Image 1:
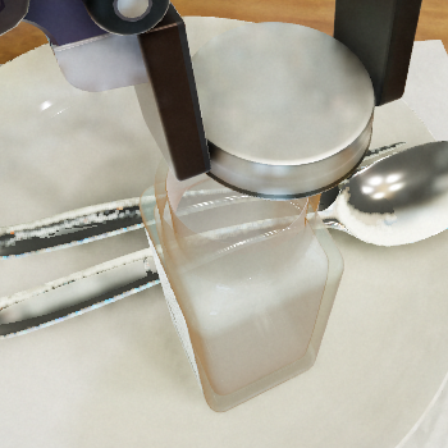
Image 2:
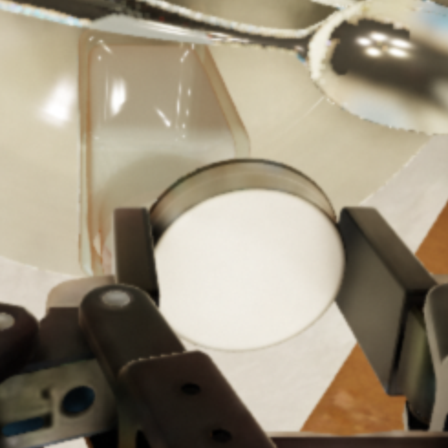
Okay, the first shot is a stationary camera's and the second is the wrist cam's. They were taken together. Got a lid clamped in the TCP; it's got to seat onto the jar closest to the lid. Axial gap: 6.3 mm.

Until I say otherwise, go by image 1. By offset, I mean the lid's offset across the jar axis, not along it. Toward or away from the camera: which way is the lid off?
Away from the camera
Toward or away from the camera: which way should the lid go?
Toward the camera
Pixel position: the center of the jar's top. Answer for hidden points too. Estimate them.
(239, 180)
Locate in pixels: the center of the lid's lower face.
(277, 121)
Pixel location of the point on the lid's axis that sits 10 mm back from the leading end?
(279, 91)
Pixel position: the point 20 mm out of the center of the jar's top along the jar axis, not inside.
(238, 123)
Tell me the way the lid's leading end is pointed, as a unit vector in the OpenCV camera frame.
[-0.12, 0.54, 0.83]
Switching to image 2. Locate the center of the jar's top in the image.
(171, 258)
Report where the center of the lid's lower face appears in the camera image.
(236, 246)
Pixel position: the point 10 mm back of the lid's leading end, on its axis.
(244, 272)
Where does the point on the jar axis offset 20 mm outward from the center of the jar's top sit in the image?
(181, 311)
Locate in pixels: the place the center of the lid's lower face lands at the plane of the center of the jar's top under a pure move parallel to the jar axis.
(231, 231)
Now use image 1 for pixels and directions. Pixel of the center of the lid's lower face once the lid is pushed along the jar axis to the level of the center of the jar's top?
(276, 138)
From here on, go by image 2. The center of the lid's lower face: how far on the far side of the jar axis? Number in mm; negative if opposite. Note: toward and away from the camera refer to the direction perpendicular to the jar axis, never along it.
-3.4
